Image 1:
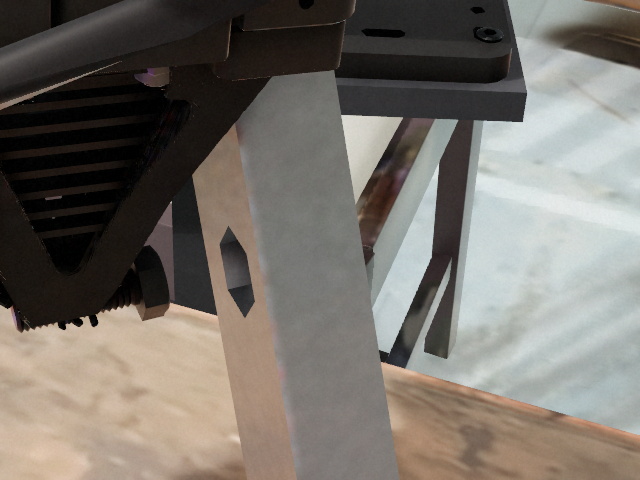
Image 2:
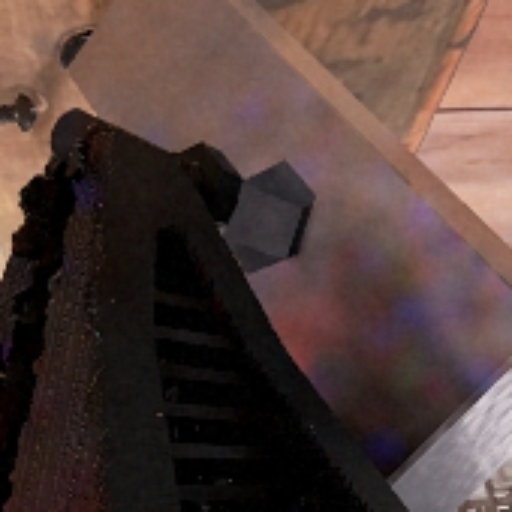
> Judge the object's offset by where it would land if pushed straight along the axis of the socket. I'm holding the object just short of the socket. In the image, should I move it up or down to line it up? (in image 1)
down
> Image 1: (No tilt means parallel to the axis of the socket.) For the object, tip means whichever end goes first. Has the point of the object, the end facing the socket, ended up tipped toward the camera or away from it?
Toward the camera
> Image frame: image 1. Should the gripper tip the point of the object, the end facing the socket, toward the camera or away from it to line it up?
Away from it
